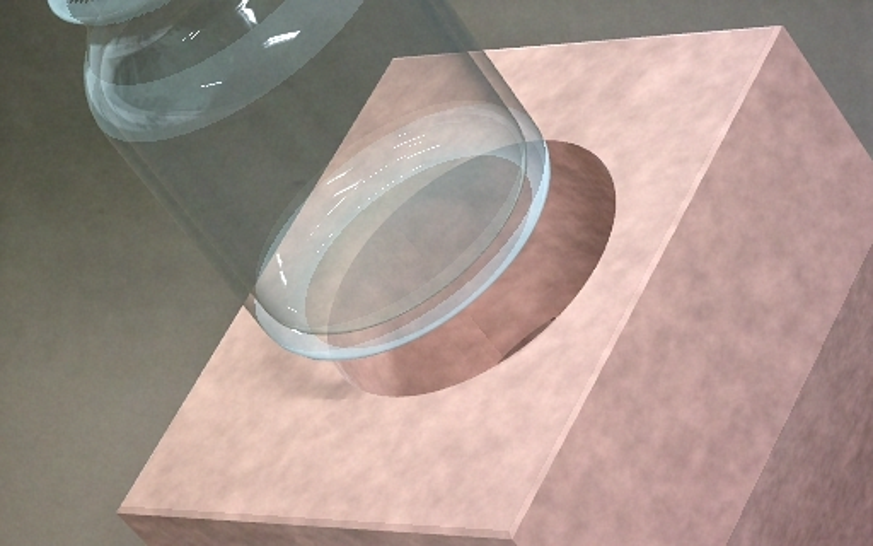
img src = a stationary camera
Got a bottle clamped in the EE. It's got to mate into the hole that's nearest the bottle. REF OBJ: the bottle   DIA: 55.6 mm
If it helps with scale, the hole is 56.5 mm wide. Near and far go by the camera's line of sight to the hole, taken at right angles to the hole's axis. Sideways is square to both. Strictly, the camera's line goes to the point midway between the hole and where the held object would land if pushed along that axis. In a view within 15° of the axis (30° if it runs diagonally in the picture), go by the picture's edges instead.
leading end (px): (417, 249)
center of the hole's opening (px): (468, 265)
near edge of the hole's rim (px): (531, 341)
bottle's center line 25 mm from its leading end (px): (335, 142)
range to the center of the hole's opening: 50.1 cm
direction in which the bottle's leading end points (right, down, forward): [0.52, 0.68, 0.51]
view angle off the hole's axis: 56 degrees
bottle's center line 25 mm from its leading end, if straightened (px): (334, 147)
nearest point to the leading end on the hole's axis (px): (431, 217)
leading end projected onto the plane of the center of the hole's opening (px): (455, 297)
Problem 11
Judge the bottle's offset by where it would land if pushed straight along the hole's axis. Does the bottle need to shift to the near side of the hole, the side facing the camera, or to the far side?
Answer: far
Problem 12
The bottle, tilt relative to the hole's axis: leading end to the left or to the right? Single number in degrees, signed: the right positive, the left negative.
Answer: -1
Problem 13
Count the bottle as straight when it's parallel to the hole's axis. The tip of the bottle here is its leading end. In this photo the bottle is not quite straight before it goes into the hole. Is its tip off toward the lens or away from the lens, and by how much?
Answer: Toward the lens, 3°
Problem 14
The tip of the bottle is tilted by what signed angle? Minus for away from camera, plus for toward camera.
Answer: +3°
